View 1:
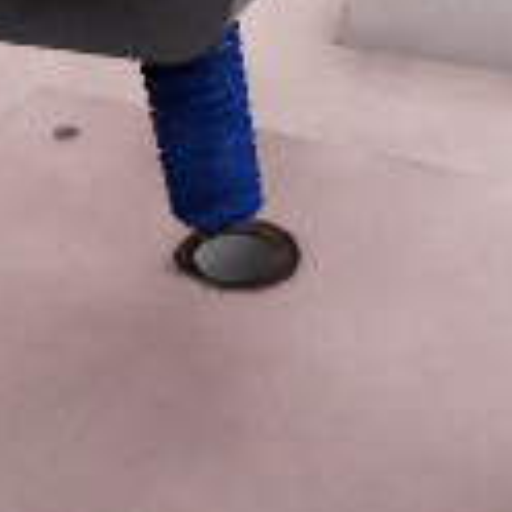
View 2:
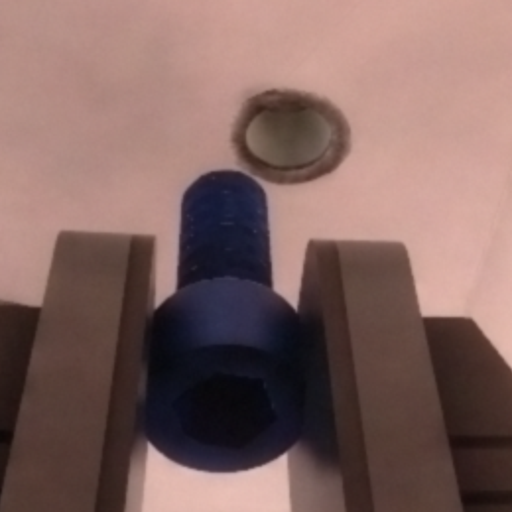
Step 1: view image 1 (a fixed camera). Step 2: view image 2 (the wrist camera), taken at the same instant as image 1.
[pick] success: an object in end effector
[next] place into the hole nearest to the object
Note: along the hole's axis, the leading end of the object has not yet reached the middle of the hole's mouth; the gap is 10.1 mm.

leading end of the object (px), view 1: (217, 207)
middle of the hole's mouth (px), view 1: (237, 254)
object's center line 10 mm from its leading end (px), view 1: (198, 100)
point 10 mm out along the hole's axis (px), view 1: (240, 169)
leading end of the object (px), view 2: (224, 203)
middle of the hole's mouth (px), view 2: (288, 138)
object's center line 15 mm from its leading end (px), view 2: (224, 301)
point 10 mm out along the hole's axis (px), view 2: (292, 204)
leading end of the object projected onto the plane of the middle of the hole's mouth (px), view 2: (226, 136)
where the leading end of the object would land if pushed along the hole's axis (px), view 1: (216, 293)
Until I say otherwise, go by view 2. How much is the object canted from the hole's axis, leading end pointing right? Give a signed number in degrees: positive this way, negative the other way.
-1
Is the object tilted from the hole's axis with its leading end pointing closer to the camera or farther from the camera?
farther
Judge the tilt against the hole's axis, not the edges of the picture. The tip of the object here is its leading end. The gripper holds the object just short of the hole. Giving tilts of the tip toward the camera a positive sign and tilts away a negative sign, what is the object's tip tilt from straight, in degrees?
-10°
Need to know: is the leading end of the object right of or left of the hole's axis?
left
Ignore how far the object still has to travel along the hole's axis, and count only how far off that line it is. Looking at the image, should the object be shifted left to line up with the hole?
No
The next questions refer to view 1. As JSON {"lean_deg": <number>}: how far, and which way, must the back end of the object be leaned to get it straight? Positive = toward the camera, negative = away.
{"lean_deg": 4}
